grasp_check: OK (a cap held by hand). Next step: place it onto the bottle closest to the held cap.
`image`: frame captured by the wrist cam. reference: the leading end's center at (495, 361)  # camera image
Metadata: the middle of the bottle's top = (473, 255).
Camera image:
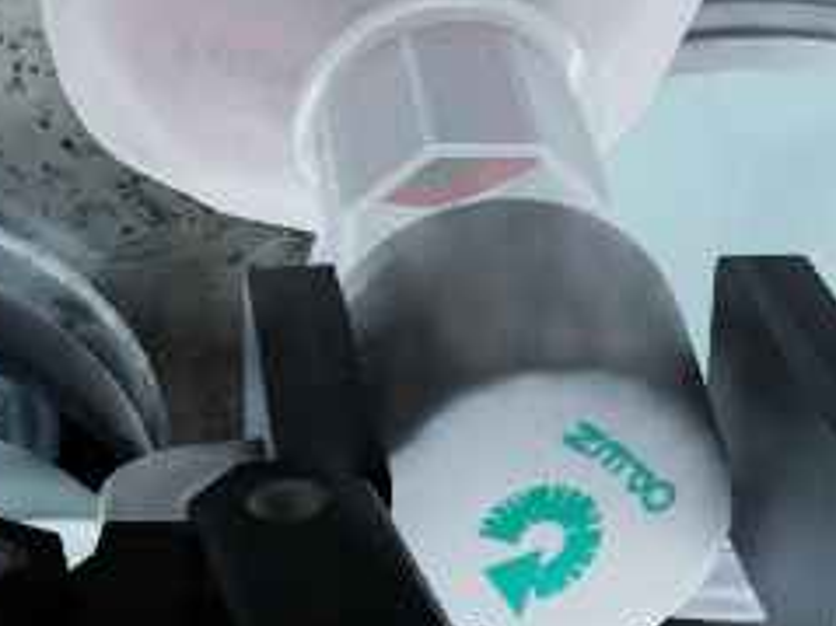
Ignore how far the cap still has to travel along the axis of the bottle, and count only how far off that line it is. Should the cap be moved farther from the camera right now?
Yes
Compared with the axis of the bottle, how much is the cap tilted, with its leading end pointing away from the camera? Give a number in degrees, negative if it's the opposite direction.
8
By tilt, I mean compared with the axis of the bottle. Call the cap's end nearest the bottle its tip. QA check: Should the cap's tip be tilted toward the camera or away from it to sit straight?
The tip should be tilted 8° toward the camera.
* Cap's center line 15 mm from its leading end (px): (523, 462)
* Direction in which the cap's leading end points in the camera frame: [-0.04, -0.48, 0.87]
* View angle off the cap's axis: 34 degrees
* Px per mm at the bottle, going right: 10.4
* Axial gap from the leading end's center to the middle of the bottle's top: 20.4 mm
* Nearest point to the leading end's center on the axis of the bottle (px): (507, 396)
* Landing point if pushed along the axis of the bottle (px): (462, 221)
